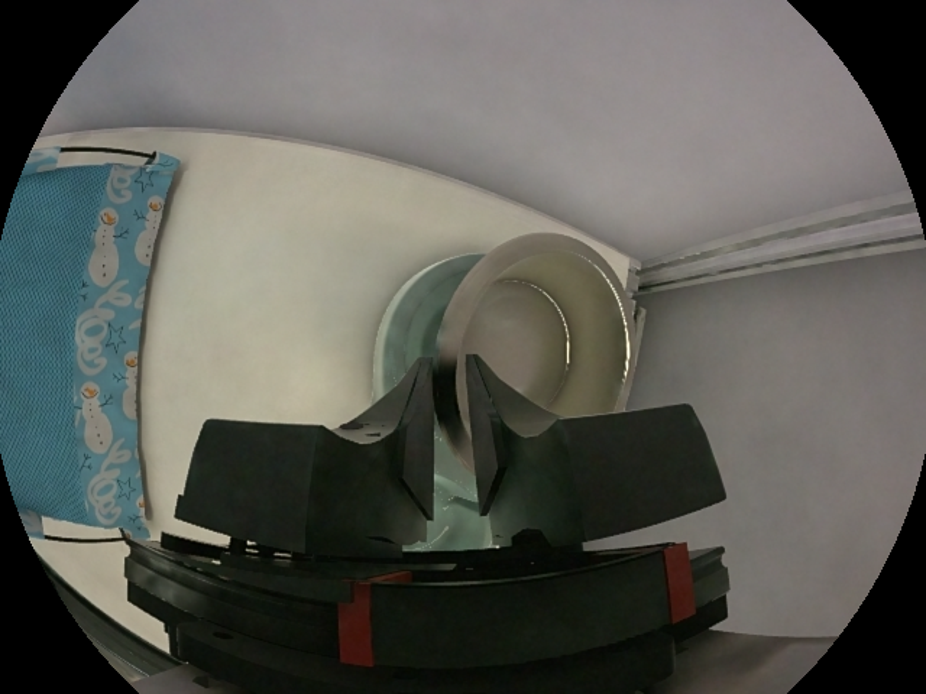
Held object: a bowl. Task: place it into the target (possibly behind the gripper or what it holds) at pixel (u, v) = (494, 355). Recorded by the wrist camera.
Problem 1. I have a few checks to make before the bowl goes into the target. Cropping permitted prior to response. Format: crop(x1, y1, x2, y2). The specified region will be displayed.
crop(340, 120, 700, 480)
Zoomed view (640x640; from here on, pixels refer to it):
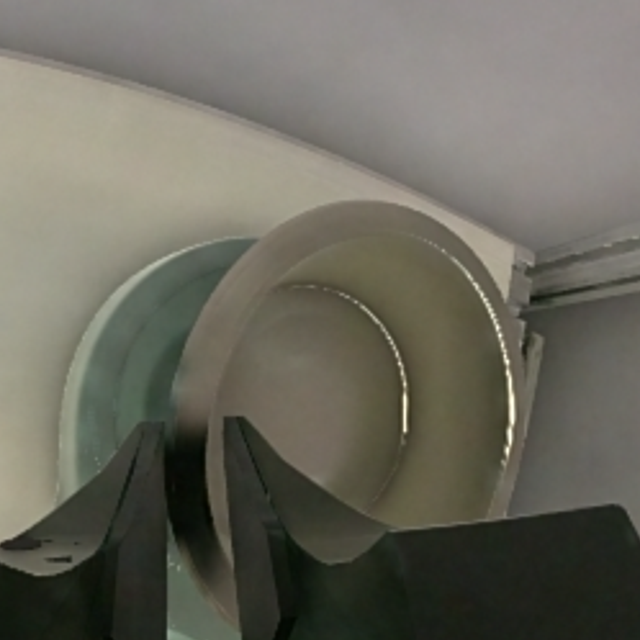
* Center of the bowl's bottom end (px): [306, 421]
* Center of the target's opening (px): [273, 418]
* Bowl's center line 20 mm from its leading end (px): [342, 429]
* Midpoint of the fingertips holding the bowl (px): [192, 408]
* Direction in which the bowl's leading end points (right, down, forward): [-0.43, -0.11, 0.90]

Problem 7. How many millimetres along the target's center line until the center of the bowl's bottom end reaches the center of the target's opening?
Hard to tell from this far: roughly 28 to 51 mm. A closer look would help.
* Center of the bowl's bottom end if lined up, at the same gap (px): [303, 421]

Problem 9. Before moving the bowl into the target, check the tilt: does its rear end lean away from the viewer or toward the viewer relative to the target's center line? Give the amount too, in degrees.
Away, 14°

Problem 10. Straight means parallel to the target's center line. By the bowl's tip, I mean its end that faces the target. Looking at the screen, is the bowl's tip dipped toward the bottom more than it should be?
No

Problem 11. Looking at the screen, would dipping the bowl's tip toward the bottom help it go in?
Yes
